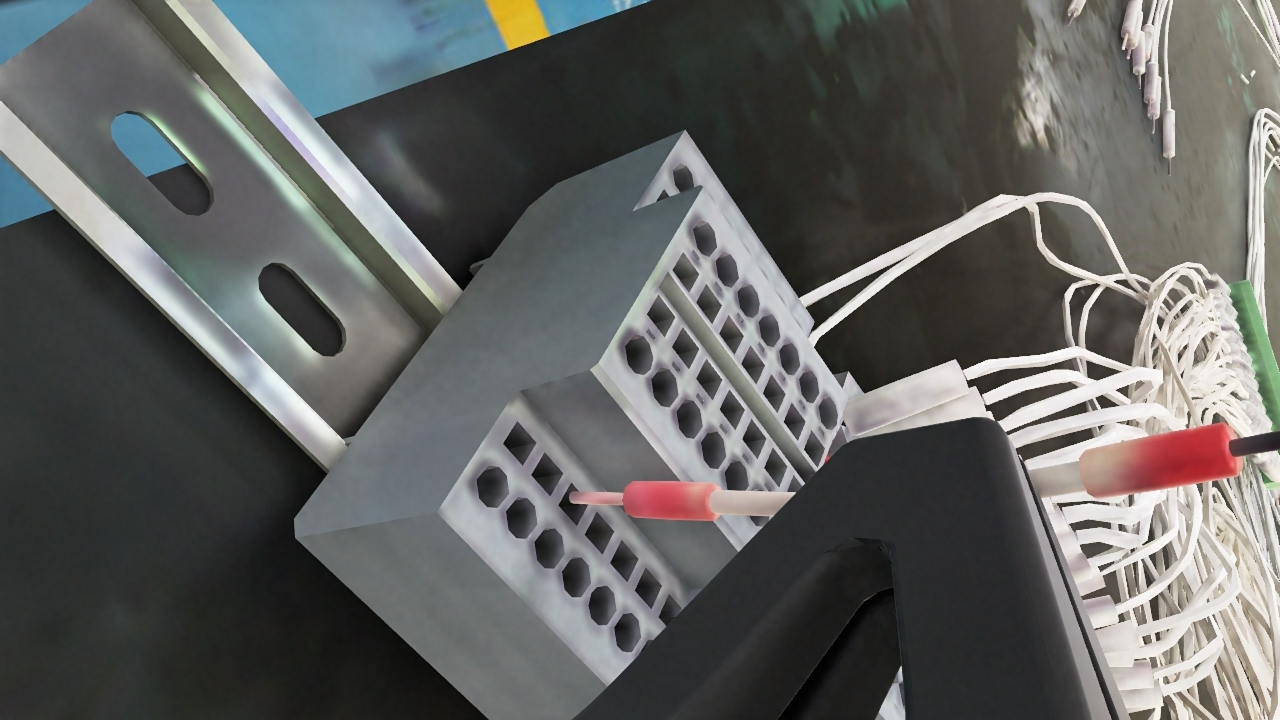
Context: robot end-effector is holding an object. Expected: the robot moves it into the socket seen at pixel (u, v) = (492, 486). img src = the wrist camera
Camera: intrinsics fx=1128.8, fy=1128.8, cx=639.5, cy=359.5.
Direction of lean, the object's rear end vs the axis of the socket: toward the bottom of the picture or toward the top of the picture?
Down

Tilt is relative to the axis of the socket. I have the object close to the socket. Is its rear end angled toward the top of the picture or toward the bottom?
Bottom

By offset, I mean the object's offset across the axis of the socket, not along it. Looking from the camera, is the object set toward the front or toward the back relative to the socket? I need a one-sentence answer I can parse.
It is set toward the back.

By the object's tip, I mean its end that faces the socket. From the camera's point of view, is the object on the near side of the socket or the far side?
The far side.

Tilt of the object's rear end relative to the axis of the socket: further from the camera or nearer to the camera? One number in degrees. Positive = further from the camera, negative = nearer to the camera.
-3

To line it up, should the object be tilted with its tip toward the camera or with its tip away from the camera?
Tilt it 3° with its tip toward the camera.
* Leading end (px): (572,498)
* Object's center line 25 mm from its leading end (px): (747,479)
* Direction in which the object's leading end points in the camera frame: [-0.71, 0.16, 0.68]
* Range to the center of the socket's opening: 12.1 cm
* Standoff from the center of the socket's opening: 1.6 mm
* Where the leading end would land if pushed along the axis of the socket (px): (562,500)
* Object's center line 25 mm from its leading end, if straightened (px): (752,464)
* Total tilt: 4 degrees
